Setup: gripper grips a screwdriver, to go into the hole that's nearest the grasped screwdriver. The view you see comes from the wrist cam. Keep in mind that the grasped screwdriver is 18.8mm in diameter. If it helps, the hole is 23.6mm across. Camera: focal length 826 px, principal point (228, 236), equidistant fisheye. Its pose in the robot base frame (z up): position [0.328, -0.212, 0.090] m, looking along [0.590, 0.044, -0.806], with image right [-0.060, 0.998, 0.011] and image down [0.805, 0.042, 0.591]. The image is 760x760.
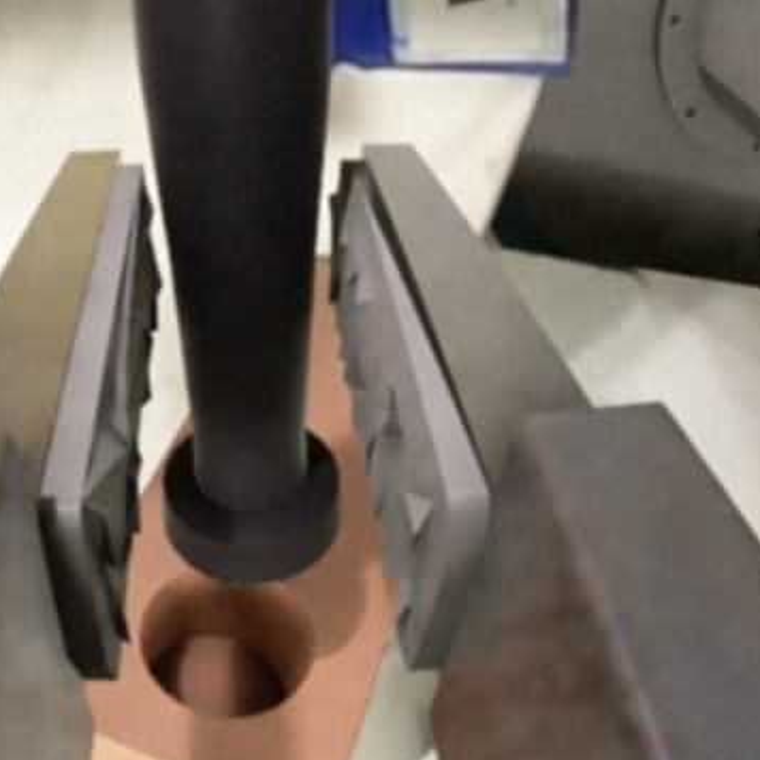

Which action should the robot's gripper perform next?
Tilt the screwdriver's tail end 9 degrees right and 2 degrees towards the camera, pivoting on its leading end. Then push it straight in.

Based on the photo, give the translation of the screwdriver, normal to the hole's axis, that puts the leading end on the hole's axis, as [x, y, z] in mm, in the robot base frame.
[0.0, 0.2, 0.3]

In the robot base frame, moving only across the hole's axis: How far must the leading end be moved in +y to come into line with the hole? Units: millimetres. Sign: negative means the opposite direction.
0

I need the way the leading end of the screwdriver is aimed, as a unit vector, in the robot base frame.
[0.99, 0.10, 0.07]

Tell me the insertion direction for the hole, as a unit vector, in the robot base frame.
[1.00, -0.04, 0.00]

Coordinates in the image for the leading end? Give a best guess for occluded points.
(252, 525)

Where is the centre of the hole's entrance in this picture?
(228, 638)

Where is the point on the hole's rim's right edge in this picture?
(314, 655)

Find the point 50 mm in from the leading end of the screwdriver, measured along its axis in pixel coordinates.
(234, 83)

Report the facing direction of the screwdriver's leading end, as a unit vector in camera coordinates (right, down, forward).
[0.04, 0.85, 0.53]

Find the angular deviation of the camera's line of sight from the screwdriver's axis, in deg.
38 degrees

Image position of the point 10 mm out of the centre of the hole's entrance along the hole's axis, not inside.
(236, 604)

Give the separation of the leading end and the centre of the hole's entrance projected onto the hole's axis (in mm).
28 mm

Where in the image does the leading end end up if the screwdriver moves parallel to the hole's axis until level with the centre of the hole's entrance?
(226, 636)

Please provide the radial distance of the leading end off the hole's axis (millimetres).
0 mm
